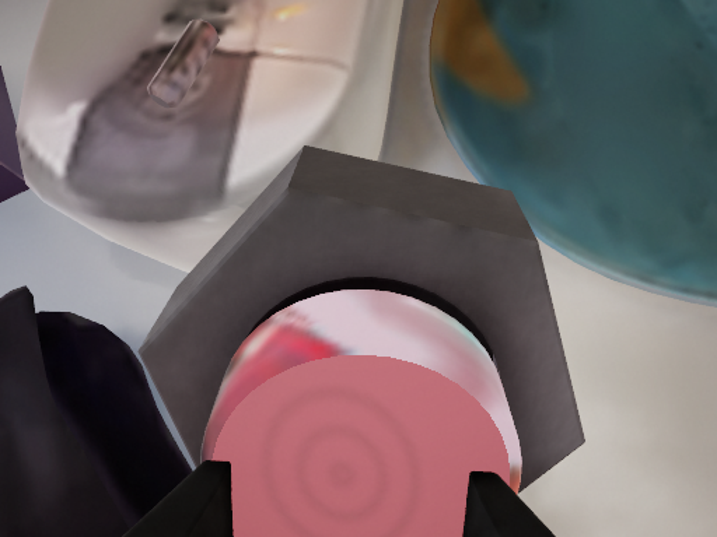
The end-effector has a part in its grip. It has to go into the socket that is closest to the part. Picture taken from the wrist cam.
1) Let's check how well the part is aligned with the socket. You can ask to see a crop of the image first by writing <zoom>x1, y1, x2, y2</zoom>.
<zoom>210, 97, 650, 537</zoom>
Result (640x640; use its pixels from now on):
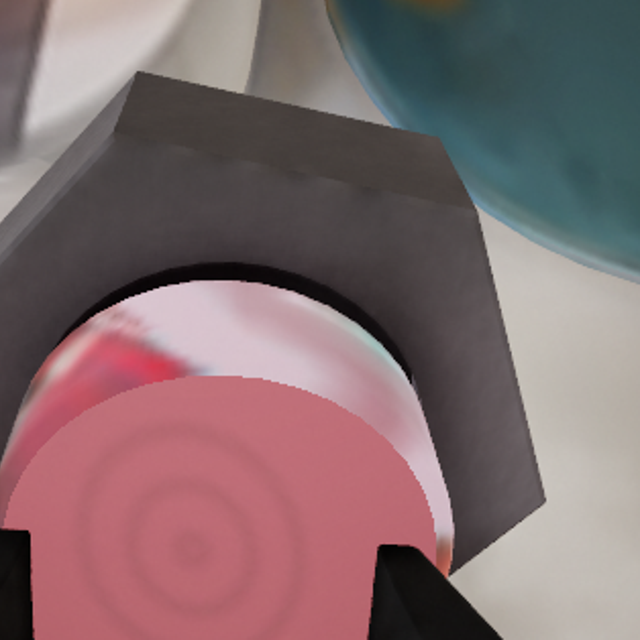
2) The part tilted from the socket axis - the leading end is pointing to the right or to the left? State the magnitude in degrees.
Left, 1°
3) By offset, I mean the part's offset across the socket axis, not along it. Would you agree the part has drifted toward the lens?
Yes
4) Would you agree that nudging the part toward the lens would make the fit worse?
Yes
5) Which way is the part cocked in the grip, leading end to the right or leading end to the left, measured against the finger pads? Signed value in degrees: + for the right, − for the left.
0
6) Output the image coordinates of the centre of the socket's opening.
[226, 440]
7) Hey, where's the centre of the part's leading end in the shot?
[220, 458]
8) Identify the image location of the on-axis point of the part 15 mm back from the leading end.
[219, 543]
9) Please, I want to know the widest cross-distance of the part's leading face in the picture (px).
406 px
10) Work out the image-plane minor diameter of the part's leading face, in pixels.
339 px
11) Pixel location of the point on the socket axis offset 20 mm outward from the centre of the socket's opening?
[222, 547]
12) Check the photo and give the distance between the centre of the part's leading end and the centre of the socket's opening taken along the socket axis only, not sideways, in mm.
7 mm
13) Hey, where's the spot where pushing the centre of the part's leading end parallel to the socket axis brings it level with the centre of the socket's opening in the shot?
[222, 423]
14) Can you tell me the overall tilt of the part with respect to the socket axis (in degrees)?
1°
